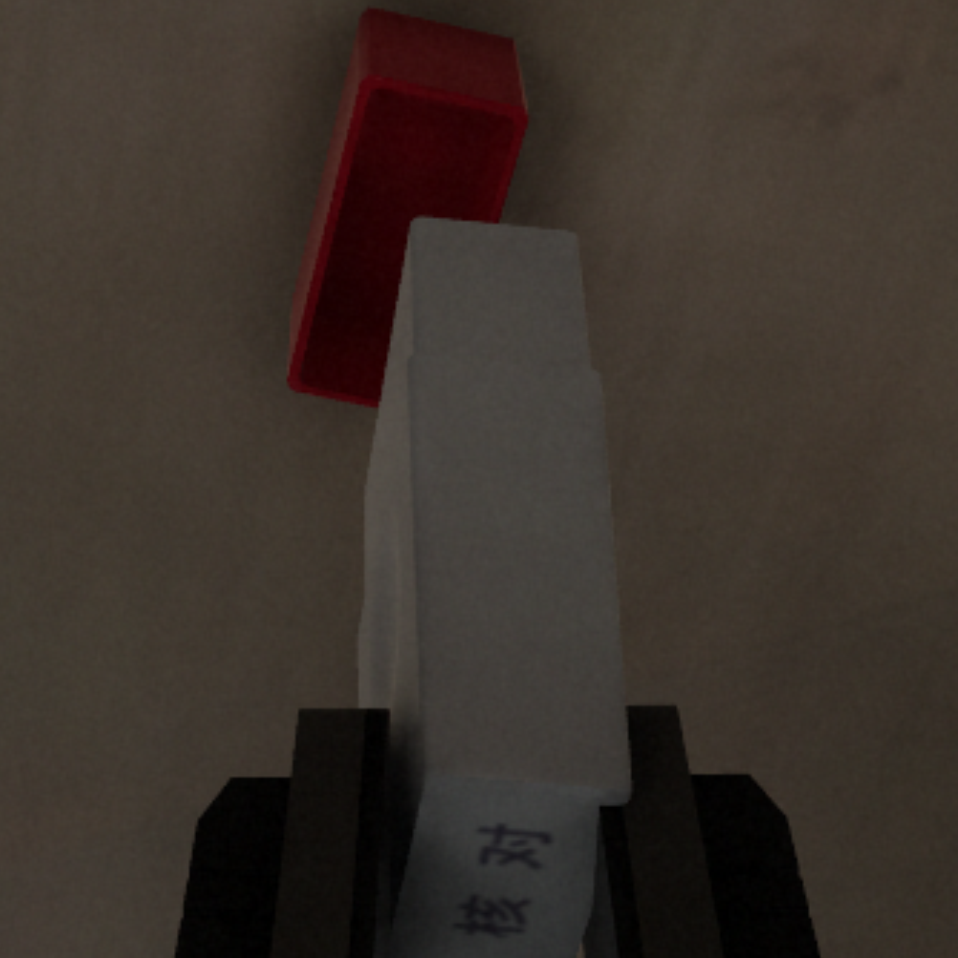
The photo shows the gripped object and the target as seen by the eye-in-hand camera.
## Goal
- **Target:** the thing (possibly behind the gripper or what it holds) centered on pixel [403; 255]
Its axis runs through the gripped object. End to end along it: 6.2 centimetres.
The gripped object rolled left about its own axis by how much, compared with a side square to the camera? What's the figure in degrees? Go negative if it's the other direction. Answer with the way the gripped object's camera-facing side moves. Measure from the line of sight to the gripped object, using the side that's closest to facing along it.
-11

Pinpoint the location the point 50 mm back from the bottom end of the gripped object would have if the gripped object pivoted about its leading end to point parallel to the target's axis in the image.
[491, 683]

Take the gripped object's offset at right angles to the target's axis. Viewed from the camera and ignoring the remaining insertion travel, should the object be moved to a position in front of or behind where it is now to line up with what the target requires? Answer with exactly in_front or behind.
behind

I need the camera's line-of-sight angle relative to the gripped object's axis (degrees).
41 degrees

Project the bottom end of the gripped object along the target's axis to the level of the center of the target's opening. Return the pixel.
[455, 246]

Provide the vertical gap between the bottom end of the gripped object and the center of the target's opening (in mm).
28 mm

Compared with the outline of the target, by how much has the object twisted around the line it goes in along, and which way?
Anticlockwise, 6°.

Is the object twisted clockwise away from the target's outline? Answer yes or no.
No

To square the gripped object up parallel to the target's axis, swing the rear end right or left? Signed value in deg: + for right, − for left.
1

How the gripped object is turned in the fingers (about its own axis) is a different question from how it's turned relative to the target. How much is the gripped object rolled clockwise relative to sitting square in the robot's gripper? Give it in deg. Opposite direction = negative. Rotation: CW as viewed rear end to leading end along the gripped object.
9

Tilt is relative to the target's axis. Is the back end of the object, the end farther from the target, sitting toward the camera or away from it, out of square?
Away from it

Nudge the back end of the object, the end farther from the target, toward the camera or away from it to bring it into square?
Toward the camera

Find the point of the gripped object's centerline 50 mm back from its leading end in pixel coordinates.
[483, 793]

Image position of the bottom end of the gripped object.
[465, 370]

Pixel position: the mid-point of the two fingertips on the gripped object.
[490, 860]

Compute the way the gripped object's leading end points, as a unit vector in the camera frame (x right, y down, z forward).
[0.03, -0.70, 0.71]

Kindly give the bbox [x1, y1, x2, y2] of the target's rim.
[294, 83, 520, 413]
